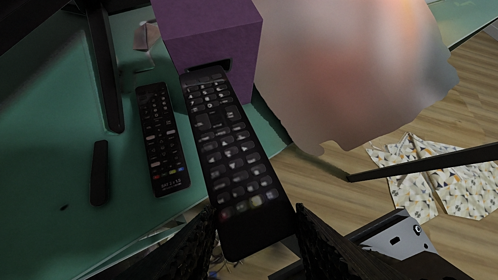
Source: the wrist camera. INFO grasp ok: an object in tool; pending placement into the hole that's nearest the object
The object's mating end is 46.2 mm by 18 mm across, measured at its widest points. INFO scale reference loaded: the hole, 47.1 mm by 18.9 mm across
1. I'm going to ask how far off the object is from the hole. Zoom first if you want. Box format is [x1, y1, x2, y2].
[110, 20, 320, 230]
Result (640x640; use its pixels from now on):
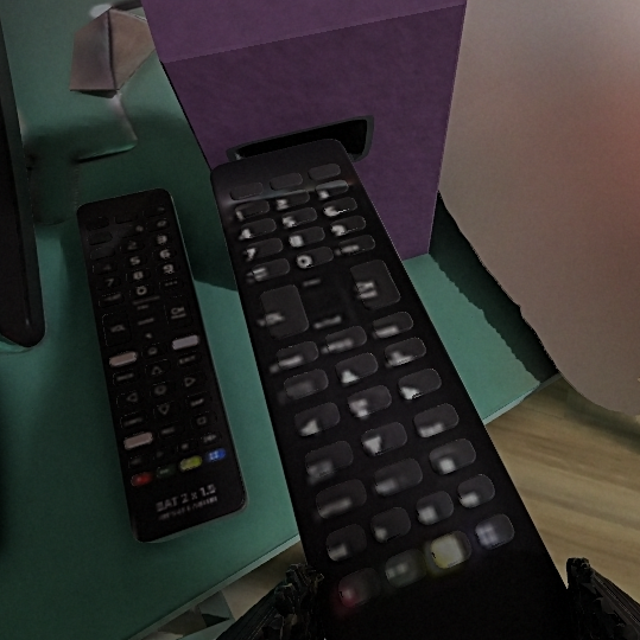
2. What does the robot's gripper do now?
Tilt the object's tail end 12 deg away from the camera, pivoting on its leading end. Move the object 11 mm right and 1 mm away from the camera. Then push it straight in.
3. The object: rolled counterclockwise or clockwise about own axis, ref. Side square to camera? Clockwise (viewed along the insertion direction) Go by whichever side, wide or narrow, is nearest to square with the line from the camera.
Clockwise
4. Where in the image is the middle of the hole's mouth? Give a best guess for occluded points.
(305, 152)
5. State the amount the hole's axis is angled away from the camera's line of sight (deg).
47 deg
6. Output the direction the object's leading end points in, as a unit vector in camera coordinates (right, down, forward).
[-0.37, -0.79, 0.49]
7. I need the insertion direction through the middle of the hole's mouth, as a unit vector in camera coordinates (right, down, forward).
[-0.37, -0.88, 0.29]
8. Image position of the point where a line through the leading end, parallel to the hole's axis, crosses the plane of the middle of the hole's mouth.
(276, 161)
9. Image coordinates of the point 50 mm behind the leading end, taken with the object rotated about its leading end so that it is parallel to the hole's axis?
(324, 286)
